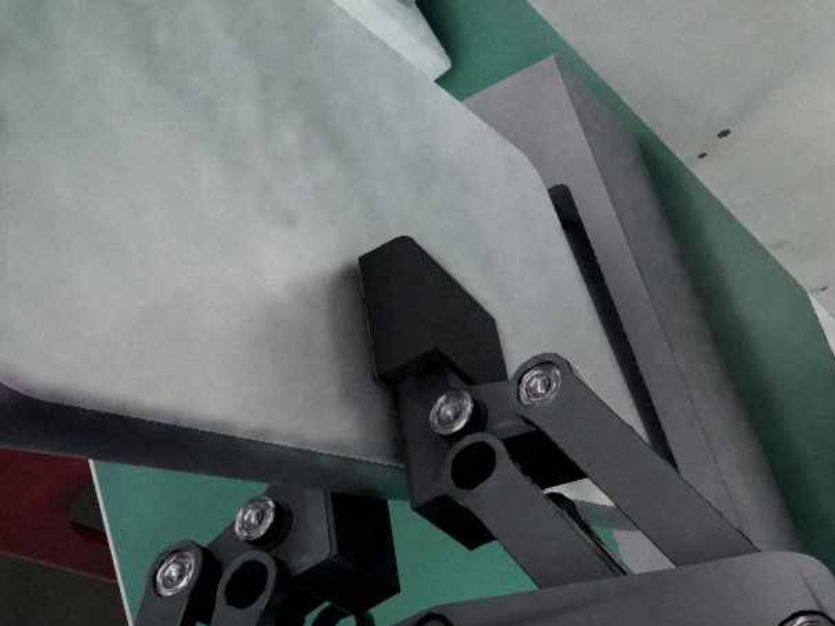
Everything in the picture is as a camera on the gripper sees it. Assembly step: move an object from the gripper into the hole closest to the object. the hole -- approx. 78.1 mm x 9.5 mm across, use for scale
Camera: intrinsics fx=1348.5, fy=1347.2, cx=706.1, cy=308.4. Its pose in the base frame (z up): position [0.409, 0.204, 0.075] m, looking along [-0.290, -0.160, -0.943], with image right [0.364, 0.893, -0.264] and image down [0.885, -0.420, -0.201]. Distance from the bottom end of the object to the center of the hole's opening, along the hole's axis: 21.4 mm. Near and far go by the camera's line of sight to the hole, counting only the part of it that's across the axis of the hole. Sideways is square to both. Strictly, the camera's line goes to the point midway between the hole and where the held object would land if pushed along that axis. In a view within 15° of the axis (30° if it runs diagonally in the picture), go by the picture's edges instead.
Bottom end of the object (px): (586, 340)
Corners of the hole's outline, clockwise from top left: (527, 199), (566, 179), (698, 519), (655, 538)
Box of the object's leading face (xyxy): [505, 177, 674, 516]
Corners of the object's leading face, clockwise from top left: (505, 196), (542, 177), (674, 497), (633, 516)
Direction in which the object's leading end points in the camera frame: [0.25, 0.20, 0.95]
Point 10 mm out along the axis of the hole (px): (592, 343)
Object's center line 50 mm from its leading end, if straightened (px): (474, 283)
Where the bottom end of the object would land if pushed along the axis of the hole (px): (622, 359)
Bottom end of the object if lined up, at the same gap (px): (571, 333)
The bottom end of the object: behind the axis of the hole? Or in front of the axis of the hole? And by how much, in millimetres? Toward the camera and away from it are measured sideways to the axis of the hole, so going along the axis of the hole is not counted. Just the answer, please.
In front, 3.5 mm
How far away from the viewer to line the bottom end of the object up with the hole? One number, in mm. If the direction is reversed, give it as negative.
3.5
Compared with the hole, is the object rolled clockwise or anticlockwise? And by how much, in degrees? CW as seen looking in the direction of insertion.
Anticlockwise, 1°
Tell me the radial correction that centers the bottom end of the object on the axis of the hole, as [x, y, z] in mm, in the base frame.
[-2.7, -2.2, 0.0]
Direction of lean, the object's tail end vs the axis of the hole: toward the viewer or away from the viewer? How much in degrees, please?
Toward, 1°
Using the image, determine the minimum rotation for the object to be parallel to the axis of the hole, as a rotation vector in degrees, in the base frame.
[0, 0, 0]
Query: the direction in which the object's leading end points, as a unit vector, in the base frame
[-0.01, -0.01, -1.00]
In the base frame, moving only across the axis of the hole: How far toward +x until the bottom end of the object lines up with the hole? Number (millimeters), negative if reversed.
-2.7
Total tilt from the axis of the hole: 1°
